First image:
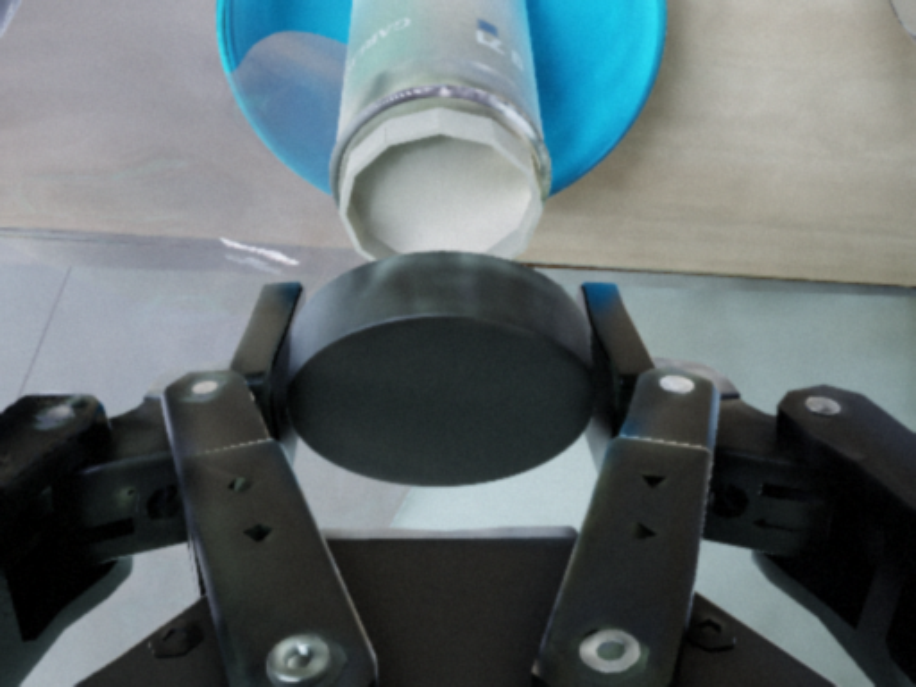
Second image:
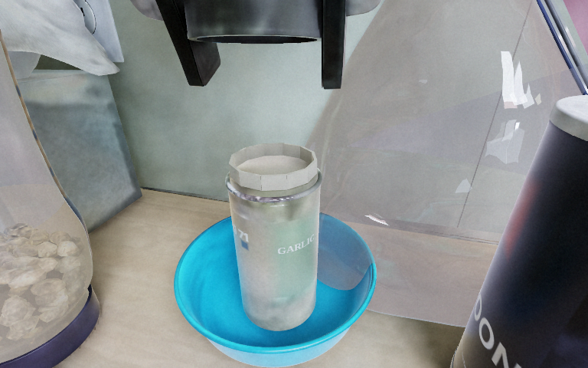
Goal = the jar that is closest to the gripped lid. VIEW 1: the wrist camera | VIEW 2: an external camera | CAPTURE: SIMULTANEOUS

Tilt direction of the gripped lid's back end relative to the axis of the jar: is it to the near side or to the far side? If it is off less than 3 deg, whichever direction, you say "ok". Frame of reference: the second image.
far side
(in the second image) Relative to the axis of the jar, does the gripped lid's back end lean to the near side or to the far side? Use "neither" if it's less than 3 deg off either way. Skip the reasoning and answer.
far side
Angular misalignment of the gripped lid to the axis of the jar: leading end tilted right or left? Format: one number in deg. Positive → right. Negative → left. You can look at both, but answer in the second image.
-0.9
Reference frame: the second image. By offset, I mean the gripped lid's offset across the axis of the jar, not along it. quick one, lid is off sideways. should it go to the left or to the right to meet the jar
to the right
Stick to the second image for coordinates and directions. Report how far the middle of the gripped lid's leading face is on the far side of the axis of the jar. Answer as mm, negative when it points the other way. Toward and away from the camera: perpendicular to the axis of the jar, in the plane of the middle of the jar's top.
-14
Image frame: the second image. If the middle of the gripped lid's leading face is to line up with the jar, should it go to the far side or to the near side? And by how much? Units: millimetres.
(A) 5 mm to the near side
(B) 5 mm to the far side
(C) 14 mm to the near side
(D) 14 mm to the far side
D
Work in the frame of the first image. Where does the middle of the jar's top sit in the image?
x=440, y=213
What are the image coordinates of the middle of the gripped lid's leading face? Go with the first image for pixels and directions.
x=440, y=351
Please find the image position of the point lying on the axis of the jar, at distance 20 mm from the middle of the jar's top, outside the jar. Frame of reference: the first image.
x=441, y=277
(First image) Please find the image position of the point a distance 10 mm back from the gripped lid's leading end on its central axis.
x=441, y=401
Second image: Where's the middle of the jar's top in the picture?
x=273, y=157
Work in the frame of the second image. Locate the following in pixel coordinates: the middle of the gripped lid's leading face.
x=258, y=40
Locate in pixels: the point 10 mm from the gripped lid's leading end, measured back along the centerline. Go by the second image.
x=256, y=9
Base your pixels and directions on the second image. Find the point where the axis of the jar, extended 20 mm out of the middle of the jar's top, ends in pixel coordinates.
x=271, y=117
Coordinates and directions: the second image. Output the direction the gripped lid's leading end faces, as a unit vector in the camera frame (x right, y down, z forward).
[0.00, 0.92, 0.39]
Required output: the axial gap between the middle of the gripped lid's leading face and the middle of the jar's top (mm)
53
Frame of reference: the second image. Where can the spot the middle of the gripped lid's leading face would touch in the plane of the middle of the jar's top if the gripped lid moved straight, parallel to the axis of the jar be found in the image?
x=266, y=168
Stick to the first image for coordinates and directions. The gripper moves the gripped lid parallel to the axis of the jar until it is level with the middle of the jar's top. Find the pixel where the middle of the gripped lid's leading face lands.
x=439, y=160
